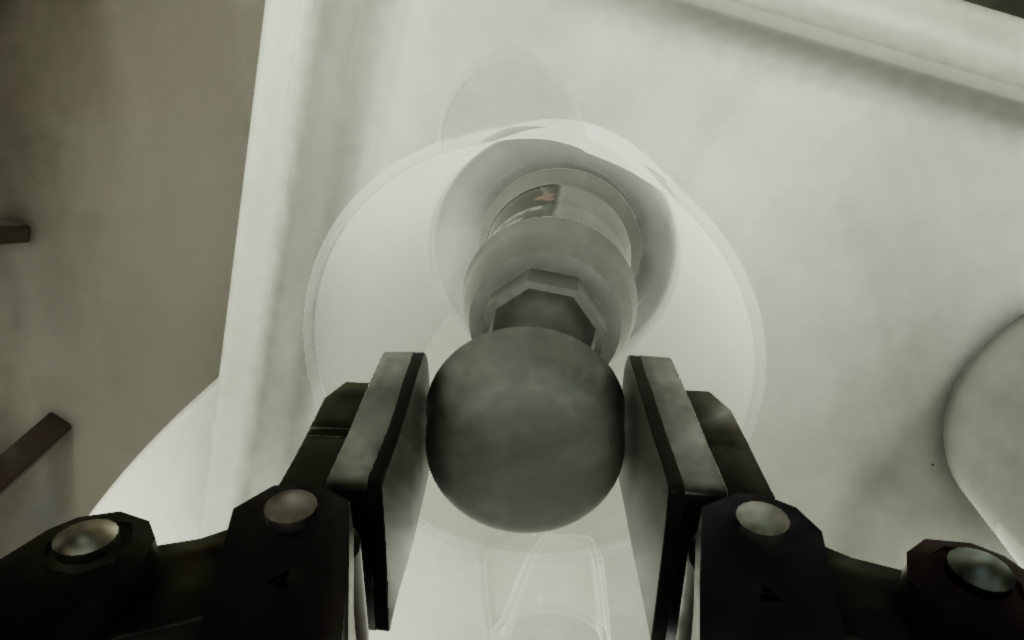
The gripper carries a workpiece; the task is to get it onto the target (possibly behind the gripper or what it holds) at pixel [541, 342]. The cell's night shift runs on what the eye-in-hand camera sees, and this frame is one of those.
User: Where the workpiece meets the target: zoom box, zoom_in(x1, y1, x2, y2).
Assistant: zoom_in(380, 210, 700, 530)
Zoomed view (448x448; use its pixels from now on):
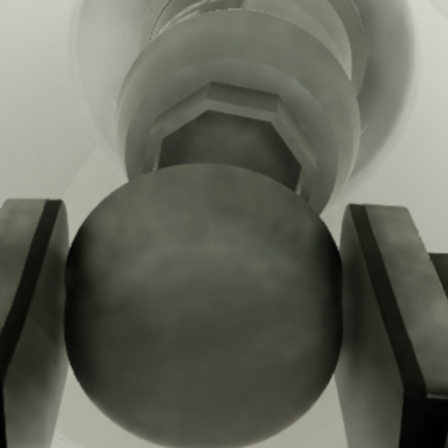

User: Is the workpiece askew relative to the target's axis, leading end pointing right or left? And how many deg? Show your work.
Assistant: Leading end at (203, 291)
10 mm back along its center line: (202, 341)
If it were straight, that would be at (194, 338)
The difference has a component of 8.9 px right
At about 9.8 px/mm, that's 8.9 / 9.8 = 0.9 mm
Its tail end leans asin(0.9 / 10) = 5° that way, so its leading end points left
Answer: 5° left

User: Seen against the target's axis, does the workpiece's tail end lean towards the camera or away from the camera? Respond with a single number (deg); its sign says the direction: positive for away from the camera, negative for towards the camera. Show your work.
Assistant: If it were straight, the workpiece would be seen about 29° from end-on
It's seen about 31° from end-on
Its tail end leans 31 - 29 = 2° away from the camera, so its leading end points towards the camera
Answer: 2

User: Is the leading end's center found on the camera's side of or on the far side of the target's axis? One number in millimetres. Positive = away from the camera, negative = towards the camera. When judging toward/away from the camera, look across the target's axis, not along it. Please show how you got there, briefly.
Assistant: Leading end at (203, 291), target at (225, 185)
Gap along the axis ≈ 30.5 mm
Pushed straight on, it lands at (224, 185)
Its miss has a component of 0.5 px away from the camera
Scale that way ≈ 6.67 px/mm
Offset = 0.5 / 6.67 = 0.1 mm
Answer: 0.1
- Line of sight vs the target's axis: 23°
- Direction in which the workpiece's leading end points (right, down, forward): [0.03, -0.40, 0.92]
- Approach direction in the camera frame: [0.11, -0.36, 0.93]
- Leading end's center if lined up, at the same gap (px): (204, 290)
